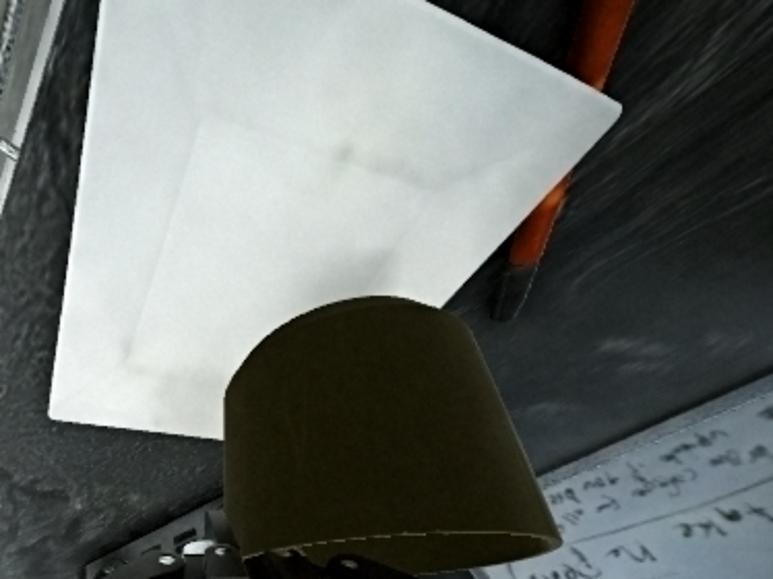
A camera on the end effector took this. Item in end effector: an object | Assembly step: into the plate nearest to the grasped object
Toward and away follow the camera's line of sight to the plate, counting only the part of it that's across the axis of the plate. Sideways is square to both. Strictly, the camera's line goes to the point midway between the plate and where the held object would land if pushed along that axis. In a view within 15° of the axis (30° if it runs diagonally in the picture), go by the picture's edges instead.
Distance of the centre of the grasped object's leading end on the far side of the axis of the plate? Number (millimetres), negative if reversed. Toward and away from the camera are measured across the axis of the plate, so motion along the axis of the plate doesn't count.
29.2

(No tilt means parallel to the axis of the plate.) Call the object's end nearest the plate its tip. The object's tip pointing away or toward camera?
toward

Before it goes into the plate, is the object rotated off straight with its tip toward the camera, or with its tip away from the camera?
It's rotated with its tip toward the camera.

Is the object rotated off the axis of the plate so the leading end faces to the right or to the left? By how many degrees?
Right, 13 degrees
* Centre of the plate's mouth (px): (269, 296)
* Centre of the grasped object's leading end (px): (329, 363)
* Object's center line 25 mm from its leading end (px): (338, 410)
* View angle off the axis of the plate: 37 degrees
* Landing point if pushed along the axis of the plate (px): (309, 327)
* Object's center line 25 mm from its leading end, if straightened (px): (350, 401)
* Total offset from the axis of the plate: 30.6 mm
